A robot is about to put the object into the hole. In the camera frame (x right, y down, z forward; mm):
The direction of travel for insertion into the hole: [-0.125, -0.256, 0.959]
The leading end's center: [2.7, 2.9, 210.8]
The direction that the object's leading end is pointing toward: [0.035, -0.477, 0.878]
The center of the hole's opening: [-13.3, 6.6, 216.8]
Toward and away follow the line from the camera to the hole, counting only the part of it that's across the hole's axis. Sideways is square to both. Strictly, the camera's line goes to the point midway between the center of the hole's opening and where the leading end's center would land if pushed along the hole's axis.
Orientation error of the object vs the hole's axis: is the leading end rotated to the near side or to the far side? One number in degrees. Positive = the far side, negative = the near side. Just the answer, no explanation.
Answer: -10
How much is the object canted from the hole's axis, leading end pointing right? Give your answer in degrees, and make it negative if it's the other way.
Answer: 13
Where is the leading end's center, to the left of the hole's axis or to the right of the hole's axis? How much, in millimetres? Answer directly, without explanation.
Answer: right, 16 mm
